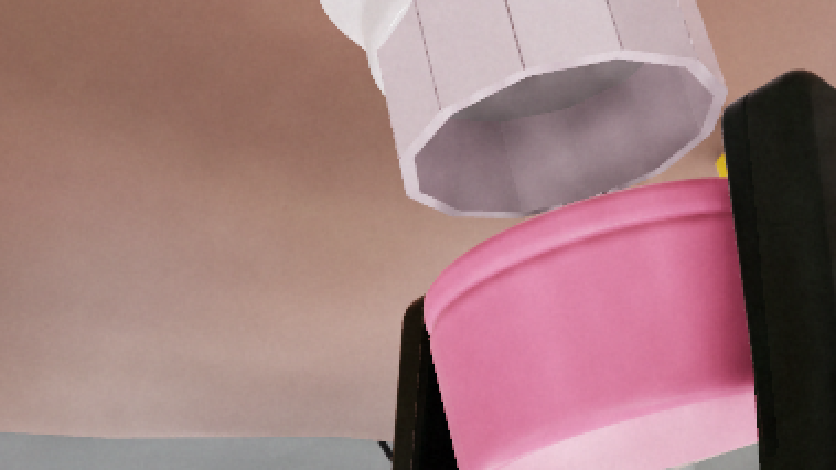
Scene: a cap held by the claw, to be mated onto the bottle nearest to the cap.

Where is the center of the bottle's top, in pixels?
(563,144)
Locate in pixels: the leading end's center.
(612,260)
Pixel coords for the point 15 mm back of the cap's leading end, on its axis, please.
(651,403)
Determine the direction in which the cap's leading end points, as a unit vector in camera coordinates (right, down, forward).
[-0.22, -0.90, 0.38]
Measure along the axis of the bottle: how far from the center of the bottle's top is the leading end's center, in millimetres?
11.2 mm
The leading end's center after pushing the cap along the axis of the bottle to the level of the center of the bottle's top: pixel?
(584,163)
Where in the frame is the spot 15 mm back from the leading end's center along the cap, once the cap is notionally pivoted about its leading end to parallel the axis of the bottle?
(653,402)
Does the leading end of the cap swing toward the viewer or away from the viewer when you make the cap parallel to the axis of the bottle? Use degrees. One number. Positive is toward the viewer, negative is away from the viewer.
-1
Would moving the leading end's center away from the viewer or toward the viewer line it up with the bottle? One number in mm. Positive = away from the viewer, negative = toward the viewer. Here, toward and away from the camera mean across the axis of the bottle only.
-6.0
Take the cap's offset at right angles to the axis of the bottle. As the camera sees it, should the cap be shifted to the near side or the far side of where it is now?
the near side
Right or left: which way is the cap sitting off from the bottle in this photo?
right
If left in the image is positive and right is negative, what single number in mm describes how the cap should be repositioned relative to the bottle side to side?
+1.5 mm
